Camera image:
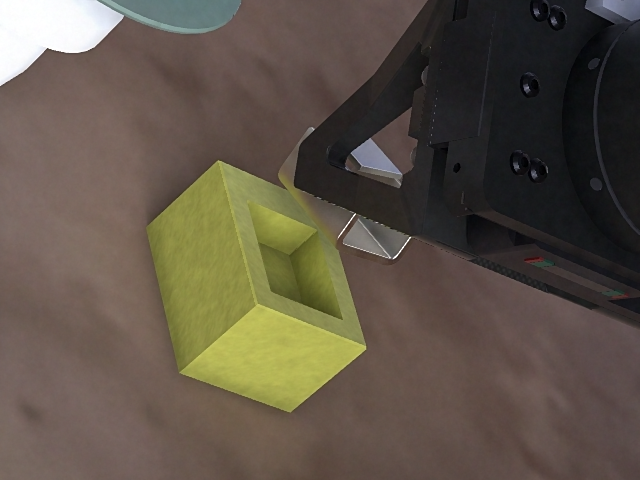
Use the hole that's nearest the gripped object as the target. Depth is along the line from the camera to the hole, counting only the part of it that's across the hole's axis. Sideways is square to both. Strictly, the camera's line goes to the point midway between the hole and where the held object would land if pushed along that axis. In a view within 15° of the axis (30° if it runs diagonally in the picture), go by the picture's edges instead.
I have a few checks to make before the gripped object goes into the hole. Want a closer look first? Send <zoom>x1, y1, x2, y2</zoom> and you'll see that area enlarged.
<zoom>200, 100, 470, 370</zoom>
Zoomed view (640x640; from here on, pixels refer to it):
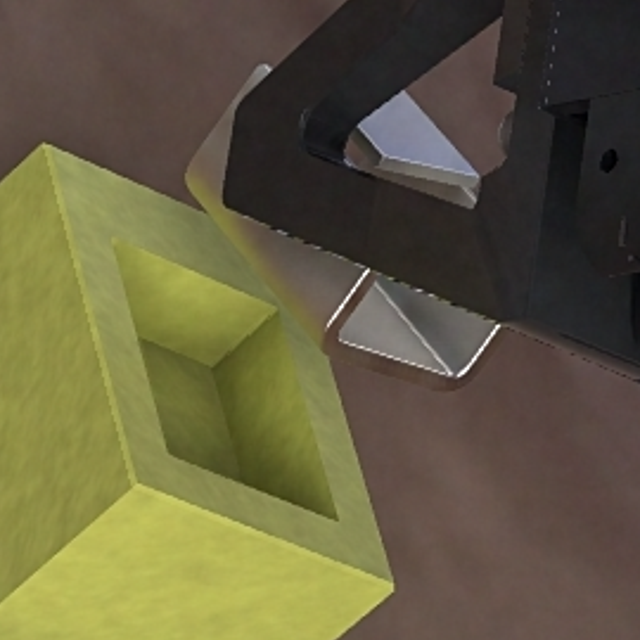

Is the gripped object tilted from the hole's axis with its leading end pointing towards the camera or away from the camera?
Towards

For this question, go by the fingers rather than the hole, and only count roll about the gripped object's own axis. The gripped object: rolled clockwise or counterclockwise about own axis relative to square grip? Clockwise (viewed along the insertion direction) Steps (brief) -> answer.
Across its leading end, its midline runs from (248, 211) to (385, 376)
Square in the fingers, that would run from (259, 215) to (373, 372)
So it's rolled about 7° counterclockwise
=> Counterclockwise

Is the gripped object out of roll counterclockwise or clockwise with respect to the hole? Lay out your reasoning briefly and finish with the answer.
Across its leading end, its midline runs from (248, 211) to (385, 376)
Matched to the hole, that would run from (260, 216) to (372, 372)
So it's rolled about 8° counterclockwise
=> Counterclockwise

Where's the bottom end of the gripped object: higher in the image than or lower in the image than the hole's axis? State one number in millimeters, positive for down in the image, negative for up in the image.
-0.5

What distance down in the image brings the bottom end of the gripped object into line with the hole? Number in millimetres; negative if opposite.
+0.5

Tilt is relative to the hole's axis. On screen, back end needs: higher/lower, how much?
Lower, 12°

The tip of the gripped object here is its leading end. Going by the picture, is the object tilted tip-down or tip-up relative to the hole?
tip-down
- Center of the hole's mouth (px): (224, 378)
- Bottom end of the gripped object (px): (315, 292)
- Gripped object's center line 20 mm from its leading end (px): (414, 155)
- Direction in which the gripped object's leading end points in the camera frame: [-0.56, 0.77, 0.29]
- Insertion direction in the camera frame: [-0.66, 0.58, 0.48]
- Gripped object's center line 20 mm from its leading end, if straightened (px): (433, 188)
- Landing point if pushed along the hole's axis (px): (220, 376)
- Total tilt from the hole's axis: 16°
